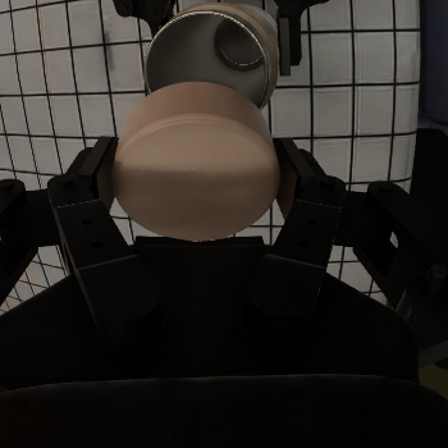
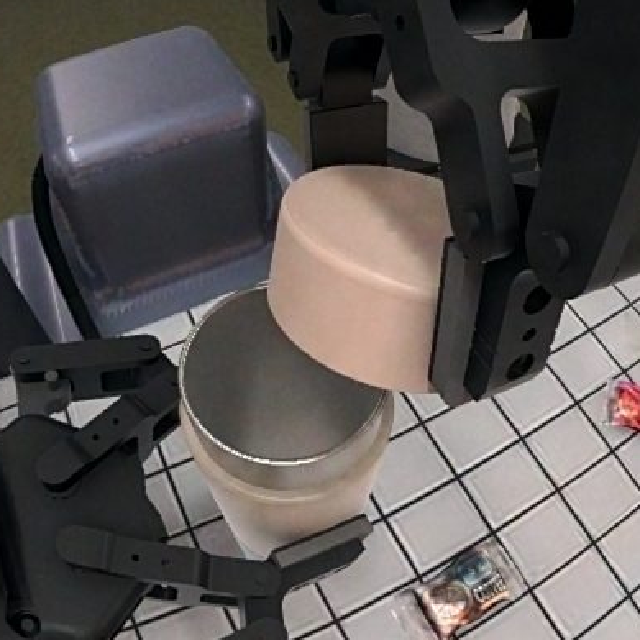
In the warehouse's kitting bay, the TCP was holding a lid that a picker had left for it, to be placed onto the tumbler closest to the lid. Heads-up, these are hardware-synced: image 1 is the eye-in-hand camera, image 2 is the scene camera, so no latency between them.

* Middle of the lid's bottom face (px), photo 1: (195, 148)
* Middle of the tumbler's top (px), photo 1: (203, 75)
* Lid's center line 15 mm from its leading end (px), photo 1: (195, 171)
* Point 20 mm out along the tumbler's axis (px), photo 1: (193, 84)
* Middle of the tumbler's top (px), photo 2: (283, 364)
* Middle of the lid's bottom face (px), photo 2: (391, 306)
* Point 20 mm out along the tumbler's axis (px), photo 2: (280, 320)
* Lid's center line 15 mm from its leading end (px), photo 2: (406, 256)
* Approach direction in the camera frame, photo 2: [-0.02, 0.63, 0.77]
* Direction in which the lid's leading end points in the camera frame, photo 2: [-0.18, 0.83, 0.52]
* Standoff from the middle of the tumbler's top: 12.0 mm
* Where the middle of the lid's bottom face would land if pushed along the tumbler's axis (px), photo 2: (386, 332)
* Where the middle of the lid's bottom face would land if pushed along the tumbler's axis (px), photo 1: (201, 138)

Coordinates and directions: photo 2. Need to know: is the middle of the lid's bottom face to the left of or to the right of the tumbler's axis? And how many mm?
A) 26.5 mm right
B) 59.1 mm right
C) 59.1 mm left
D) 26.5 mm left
A

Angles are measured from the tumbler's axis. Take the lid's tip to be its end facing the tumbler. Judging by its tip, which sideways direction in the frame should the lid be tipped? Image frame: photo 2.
Right

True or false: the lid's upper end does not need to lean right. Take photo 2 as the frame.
true

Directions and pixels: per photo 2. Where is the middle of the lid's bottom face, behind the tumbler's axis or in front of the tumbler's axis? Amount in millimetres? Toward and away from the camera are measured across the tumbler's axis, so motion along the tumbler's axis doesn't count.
12.4 mm behind

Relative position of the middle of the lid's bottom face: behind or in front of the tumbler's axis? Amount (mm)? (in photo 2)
12.4 mm behind

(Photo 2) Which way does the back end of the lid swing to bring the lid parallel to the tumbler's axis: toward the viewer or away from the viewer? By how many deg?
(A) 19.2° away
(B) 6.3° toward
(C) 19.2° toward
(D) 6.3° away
C

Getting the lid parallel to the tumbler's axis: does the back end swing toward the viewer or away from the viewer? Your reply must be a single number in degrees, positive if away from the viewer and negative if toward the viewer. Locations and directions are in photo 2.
-19.2
